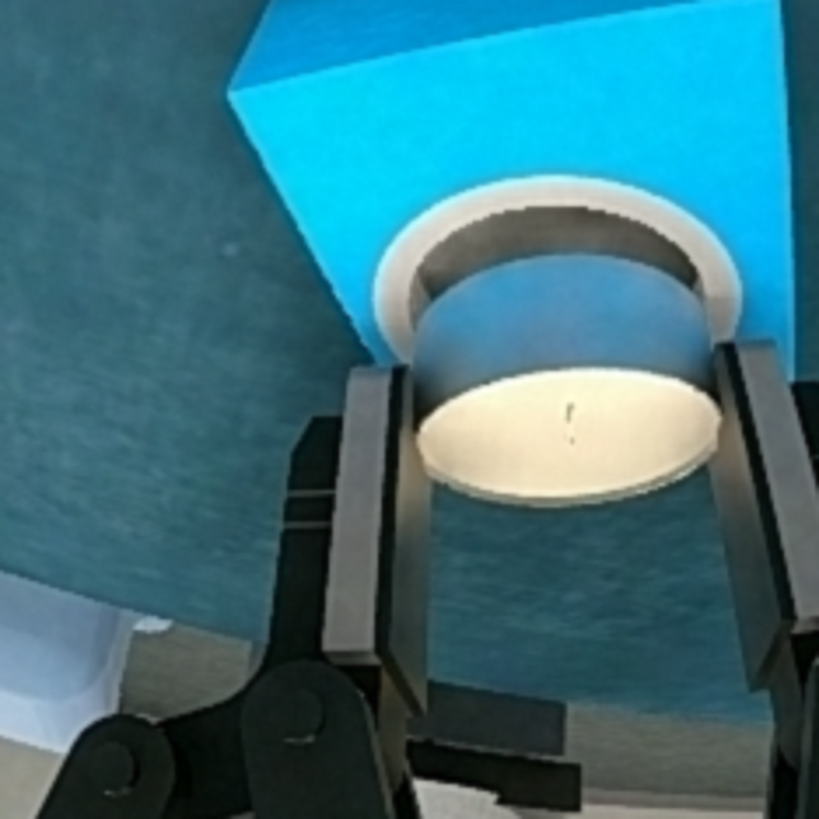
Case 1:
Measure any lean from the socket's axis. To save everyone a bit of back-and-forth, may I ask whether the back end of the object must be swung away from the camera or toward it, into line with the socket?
Toward

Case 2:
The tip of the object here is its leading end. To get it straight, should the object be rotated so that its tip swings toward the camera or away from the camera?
Away from the camera

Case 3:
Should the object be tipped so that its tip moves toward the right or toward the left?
Its tip should move toward the right.

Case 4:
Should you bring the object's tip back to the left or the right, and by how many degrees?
The right, 4.2°

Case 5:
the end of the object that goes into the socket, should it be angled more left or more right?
right
